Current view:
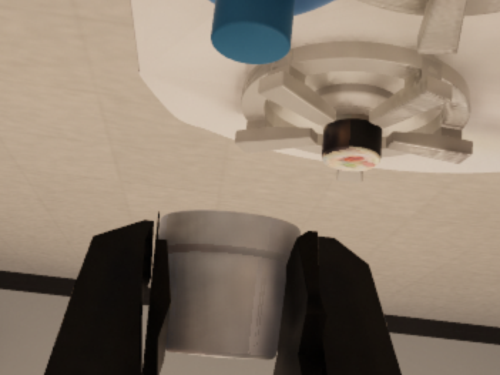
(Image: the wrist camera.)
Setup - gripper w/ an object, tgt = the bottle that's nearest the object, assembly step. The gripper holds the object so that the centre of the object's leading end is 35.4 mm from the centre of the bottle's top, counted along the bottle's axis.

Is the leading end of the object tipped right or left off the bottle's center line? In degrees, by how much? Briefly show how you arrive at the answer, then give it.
Leading end at (231, 224)
20 mm back along its center line: (221, 335)
If it were straight, that would be at (218, 334)
The difference has a component of 2.8 px right
At about 5.7 px/mm, that's 2.8 / 5.7 = 0.5 mm
Its back end leans asin(0.5 / 20) = 1° that way, so its leading end points left
Answer: Left, 1 deg

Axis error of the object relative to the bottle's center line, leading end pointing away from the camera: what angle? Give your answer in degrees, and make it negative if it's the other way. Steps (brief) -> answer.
Leading end at (231, 224)
20 mm back along its center line: (221, 335)
If it were straight, that would be at (218, 334)
The difference has a component of 1.2 px away from the camera
At about 0.67 px/mm, that's 1.2 / 0.67 = 1.8 mm
Its back end leans asin(1.8 / 20) = 5° that way, so its leading end points towards the camera
Answer: -5

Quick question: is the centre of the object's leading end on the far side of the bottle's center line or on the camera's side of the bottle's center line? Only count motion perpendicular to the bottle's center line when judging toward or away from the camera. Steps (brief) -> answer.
Leading end at (231, 224), bottle at (250, 45)
Gap along the axis ≈ 35.4 mm
Pushed straight on, it lands at (250, 50)
Its miss has a component of 5.2 px away from the camera
Scale that way ≈ 2.66 px/mm
Offset = 5.2 / 2.66 = 2.0 mm
Answer: Far side

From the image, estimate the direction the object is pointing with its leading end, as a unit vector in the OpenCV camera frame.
[0.08, -0.98, 0.18]
